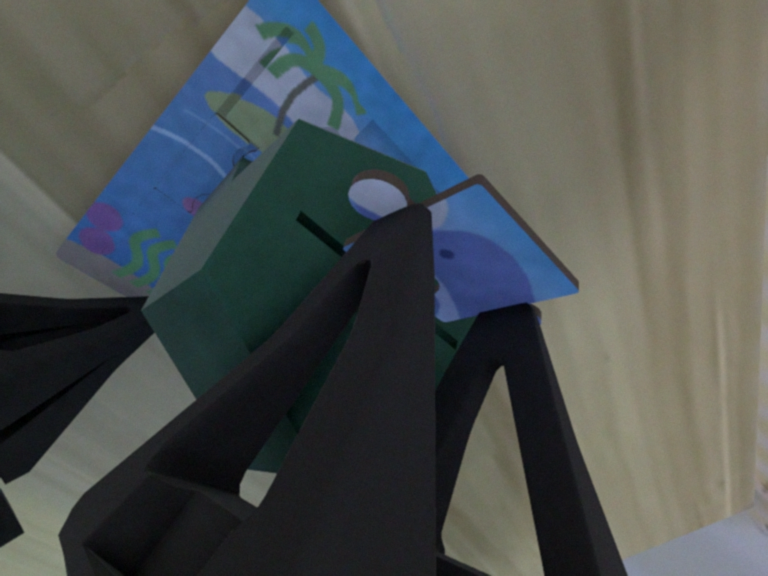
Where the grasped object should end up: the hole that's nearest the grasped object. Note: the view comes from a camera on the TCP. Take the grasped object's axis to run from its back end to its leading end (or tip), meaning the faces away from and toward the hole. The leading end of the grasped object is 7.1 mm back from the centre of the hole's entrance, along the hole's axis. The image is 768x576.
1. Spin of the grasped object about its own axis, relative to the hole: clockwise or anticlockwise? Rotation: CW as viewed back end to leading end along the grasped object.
Anticlockwise
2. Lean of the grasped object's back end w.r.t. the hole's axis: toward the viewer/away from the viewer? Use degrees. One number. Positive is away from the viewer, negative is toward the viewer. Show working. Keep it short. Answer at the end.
Leading end at (398, 284)
30 mm back along its center line: (495, 252)
If it were straight, that would be at (495, 251)
The difference has a component of 0.2 px toward the viewer
At about 2.23 px/mm, that's 0.2 / 2.23 = 0.1 mm
Its back end leans asin(0.1 / 30) = 0° that way
Answer: 0
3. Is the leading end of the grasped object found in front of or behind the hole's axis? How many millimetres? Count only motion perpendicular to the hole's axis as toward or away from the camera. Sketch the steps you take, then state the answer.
Leading end at (398, 284), hole at (388, 289)
Gap along the axis ≈ 7.1 mm
Pushed straight in, it lands at (380, 290)
Its miss has a component of 7.9 px toward the viewer
Scale that way ≈ 2.45 px/mm
Offset = 7.9 / 2.45 = 3.2 mm
Answer: In front, 3.2 mm
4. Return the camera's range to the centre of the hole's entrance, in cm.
12.0 cm
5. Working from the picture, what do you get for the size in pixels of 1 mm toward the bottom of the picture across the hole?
3.5
